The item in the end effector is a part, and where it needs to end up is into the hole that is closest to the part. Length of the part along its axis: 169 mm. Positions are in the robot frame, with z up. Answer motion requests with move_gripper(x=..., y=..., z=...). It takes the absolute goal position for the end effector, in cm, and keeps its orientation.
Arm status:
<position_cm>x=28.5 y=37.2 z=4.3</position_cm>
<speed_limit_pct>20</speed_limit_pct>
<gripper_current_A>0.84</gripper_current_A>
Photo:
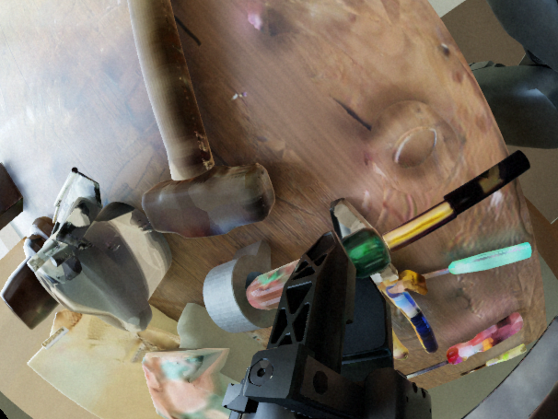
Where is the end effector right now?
x=28.5 y=37.2 z=4.3
